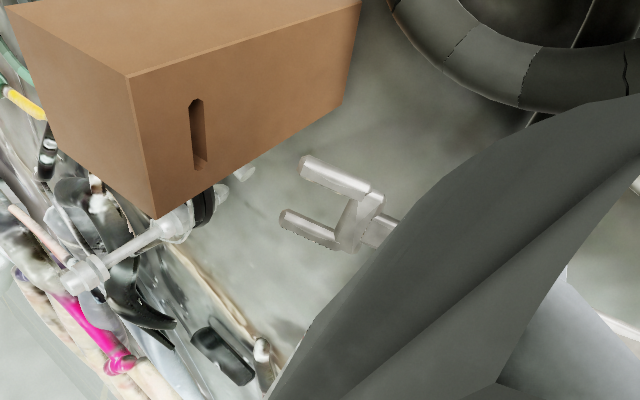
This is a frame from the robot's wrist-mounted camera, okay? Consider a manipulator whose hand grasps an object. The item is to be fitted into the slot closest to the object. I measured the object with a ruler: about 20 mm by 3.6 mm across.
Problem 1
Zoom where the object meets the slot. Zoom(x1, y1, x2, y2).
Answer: zoom(100, 0, 410, 310)
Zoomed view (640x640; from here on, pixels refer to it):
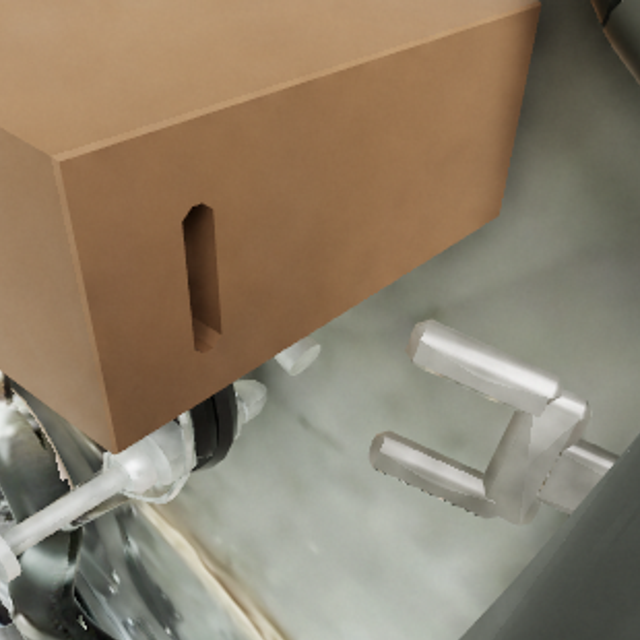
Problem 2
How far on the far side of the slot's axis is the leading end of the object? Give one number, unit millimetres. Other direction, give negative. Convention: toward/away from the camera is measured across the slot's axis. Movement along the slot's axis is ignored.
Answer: -2.8
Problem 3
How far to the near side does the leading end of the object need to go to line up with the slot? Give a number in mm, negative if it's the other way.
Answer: -2.8
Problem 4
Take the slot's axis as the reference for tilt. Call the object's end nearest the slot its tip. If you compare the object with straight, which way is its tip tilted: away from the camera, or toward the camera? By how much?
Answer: Toward the camera, 19 degrees
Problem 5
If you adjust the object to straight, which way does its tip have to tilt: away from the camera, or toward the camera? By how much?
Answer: Away from the camera, 19 degrees
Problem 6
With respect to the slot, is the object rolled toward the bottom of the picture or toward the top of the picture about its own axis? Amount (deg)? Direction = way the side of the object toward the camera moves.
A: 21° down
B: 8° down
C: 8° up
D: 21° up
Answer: C
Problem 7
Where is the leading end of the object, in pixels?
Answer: (390, 394)
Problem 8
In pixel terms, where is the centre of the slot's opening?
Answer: (203, 283)
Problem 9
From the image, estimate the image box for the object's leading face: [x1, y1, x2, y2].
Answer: [362, 314, 420, 463]
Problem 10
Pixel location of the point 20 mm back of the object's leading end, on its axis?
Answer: (564, 472)
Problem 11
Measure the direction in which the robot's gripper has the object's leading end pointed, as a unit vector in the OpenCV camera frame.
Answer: [-0.91, -0.41, 0.02]
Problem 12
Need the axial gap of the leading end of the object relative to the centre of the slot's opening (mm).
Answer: 30.2 mm
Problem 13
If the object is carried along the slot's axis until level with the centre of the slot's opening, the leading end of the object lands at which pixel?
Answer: (190, 274)
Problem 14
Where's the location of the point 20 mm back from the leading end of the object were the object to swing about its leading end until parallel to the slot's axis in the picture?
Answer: (552, 491)
